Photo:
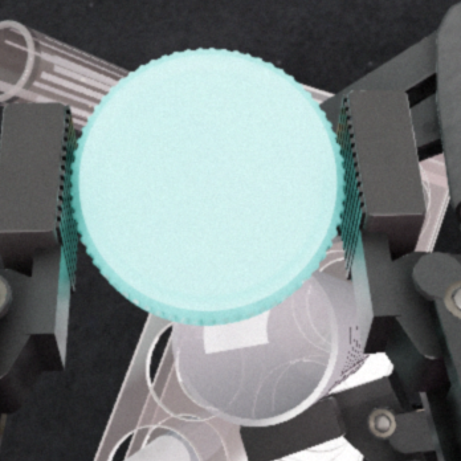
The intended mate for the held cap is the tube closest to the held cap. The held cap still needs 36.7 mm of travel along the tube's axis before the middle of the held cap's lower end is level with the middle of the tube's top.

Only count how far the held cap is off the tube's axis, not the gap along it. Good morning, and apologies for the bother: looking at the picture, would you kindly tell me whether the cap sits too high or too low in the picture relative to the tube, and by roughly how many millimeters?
Too high, by 19.2 mm
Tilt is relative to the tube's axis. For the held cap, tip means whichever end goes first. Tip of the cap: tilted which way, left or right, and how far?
14° to the left
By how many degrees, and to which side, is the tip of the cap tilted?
14° to the left
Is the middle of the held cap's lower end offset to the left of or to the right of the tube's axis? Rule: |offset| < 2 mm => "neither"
neither
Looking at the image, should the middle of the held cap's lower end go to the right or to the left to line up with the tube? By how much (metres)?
Left, 0.0007 m
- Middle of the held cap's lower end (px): (208, 193)
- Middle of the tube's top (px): (253, 337)
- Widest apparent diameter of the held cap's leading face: 258 px
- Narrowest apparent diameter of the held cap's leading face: 255 px
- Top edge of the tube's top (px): (253, 250)
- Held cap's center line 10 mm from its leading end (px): (208, 183)
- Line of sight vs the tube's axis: 11 deg
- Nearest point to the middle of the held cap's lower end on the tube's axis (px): (201, 342)
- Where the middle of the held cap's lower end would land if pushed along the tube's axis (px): (257, 220)
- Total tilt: 14 deg
